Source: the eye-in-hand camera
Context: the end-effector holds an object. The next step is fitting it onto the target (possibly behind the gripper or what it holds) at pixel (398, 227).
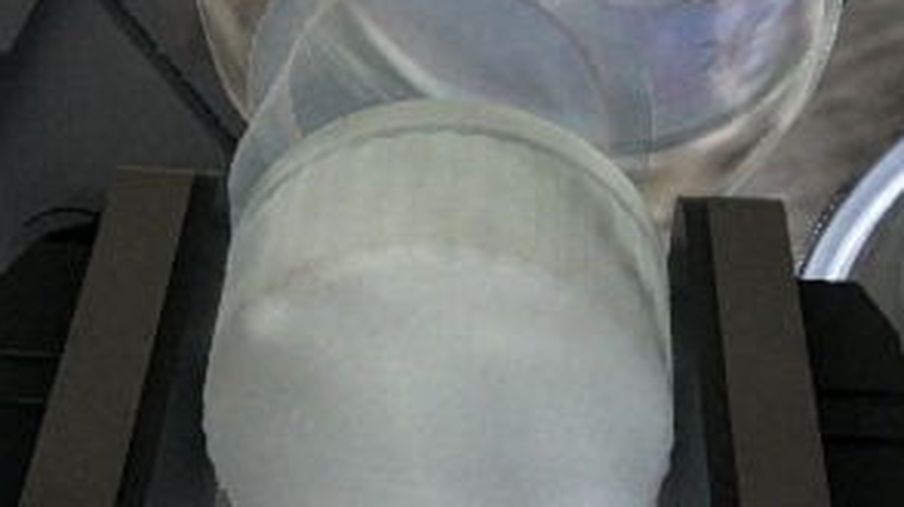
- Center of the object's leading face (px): [447, 288]
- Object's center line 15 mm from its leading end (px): [435, 429]
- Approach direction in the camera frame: [0.17, -0.51, 0.84]
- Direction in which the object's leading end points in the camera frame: [0.02, -0.54, 0.84]
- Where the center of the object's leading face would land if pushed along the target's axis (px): [458, 259]
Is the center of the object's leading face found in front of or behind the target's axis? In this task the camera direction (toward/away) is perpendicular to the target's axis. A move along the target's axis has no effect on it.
Behind
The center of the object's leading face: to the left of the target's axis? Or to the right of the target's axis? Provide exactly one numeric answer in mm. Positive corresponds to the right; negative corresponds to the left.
4.7
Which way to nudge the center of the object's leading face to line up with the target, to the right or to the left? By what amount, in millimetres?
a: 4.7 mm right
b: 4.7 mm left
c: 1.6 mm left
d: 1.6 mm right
b
